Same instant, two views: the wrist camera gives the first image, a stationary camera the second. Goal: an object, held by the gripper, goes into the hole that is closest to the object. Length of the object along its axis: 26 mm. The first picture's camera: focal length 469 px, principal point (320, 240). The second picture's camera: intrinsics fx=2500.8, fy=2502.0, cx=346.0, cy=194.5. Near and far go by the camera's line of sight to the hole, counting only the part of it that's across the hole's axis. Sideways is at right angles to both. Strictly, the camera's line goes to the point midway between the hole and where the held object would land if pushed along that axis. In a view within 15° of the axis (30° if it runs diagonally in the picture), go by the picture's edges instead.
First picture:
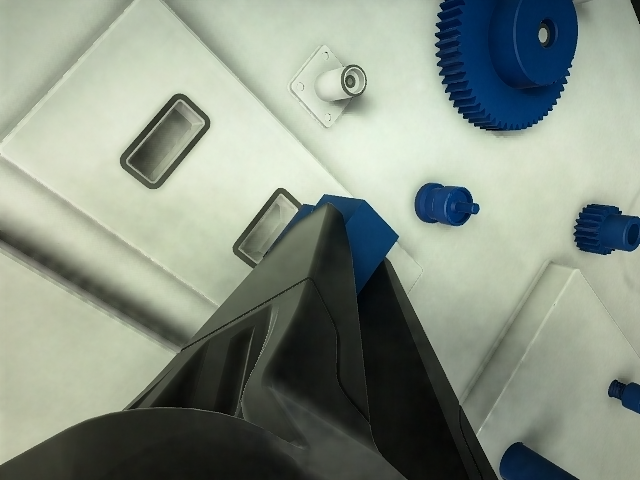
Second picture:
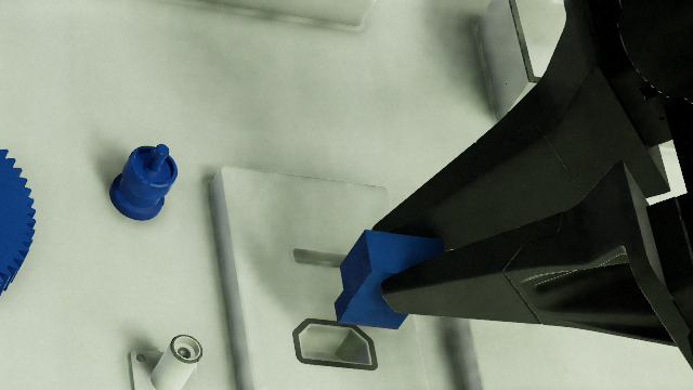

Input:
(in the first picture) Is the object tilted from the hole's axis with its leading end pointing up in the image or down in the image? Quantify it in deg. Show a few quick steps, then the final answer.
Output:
Leading end at (294, 239)
10 mm back along its center line: (313, 246)
If it were straight, that would be at (314, 246)
The difference has a component of 0.2 px up in the image
At about 4.4 px/mm, that's 0.2 / 4.4 = 0.0 mm
Its tail end leans asin(0.0 / 10) = 0° that way
Final answer: 0 degrees
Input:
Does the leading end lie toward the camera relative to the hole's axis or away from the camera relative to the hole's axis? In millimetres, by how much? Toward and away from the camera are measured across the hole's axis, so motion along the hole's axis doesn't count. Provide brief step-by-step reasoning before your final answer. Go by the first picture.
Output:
The first picture: leading end at (294, 239), hole at (273, 232)
The second picture: leading end at (365, 313), hole at (334, 343)
Let g be the gap along the axis, d the offset away from the first picture's camera, and s the offset downward in the first picture
s ≈ -0.1 mm
In the first picture it looks 5.4 mm out along the axis: 0.43 g + 0.9 d = 5.4
In the second picture it looks 10.7 mm out along the axis: 0.67 g + 0.42 d + 0.62 s = 10.7
Solving: g = 17.6 mm, d = -2.4 mm
Final answer: toward, 2.4 mm
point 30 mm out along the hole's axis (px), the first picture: (327, 252)
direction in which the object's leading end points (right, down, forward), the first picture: [-0.49, -0.15, 0.86]
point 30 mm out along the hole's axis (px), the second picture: (380, 277)
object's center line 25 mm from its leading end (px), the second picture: (405, 257)
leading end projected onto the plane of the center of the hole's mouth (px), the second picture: (338, 351)
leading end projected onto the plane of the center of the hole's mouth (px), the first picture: (266, 229)
